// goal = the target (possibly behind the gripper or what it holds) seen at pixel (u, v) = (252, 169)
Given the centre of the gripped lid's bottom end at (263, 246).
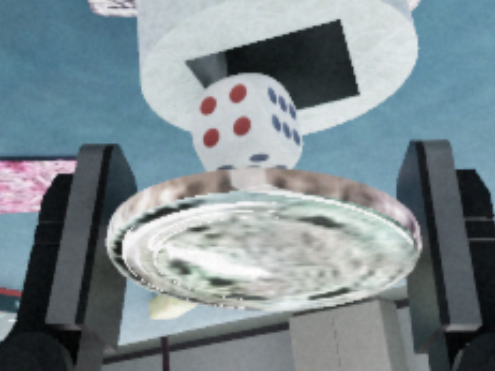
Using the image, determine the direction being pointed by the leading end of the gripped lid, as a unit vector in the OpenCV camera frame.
[0.02, -0.88, 0.48]
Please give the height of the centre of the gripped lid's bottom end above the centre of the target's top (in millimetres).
15.6 mm
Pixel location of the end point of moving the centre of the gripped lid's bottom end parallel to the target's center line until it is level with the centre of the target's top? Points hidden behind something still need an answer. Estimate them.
(254, 173)
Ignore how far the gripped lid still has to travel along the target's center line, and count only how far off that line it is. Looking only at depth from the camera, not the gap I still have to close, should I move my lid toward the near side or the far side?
Toward the near side.
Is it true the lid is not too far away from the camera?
No
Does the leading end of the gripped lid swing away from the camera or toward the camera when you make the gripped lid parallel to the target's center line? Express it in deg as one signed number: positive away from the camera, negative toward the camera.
-9
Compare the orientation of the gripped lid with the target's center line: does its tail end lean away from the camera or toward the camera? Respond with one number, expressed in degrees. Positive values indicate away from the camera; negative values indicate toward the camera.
-9
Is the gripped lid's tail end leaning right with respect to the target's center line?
no
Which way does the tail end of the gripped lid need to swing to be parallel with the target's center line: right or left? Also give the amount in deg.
right, 7°
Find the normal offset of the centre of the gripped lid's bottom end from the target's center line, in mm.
2.6 mm
